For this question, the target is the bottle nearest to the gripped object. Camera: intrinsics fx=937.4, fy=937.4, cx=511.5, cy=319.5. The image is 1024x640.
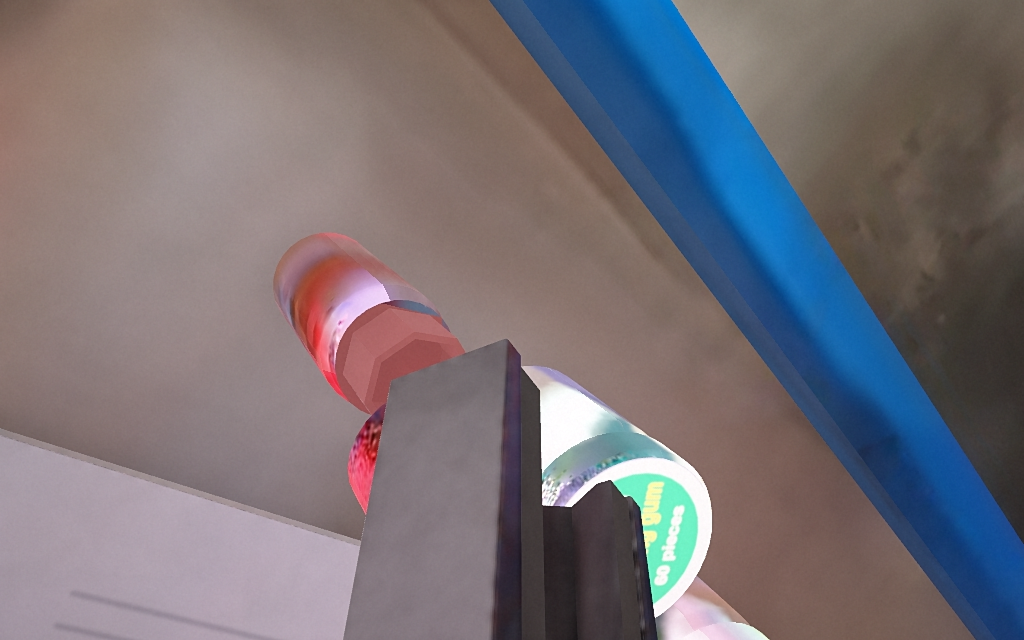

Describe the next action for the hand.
Tilt the gripped object's tail end 4 degrees left and 12 degrees up in the image, pivoting on its leading end. Shift the gripped object 5.7 mm right and 4.3 mm up in the image. Then guide it straight on.
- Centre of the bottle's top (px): (422, 388)
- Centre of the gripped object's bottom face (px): (425, 449)
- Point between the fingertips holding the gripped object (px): (525, 455)
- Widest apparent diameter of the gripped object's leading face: 163 px
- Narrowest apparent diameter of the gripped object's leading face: 119 px
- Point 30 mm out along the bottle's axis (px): (477, 447)

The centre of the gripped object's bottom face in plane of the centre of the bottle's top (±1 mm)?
No
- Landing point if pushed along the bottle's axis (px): (395, 412)
